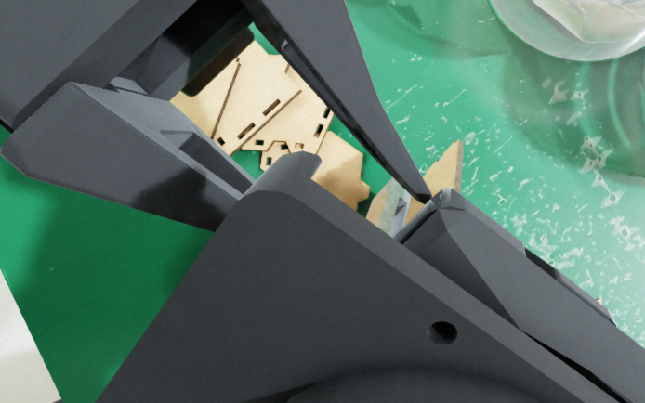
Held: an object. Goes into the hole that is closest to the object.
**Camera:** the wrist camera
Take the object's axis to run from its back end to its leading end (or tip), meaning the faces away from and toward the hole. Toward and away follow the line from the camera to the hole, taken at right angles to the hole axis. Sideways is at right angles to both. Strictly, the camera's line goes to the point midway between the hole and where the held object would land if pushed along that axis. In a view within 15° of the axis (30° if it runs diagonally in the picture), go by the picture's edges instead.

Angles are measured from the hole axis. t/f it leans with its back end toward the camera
true

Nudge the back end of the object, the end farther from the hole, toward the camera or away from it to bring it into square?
Away from it

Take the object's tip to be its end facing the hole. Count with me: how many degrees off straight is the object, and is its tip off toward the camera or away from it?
3 degrees, away from the camera.

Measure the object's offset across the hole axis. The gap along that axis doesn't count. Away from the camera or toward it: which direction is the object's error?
Away from the camera.

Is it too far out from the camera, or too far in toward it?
Too far out from the camera, 6.9 mm.
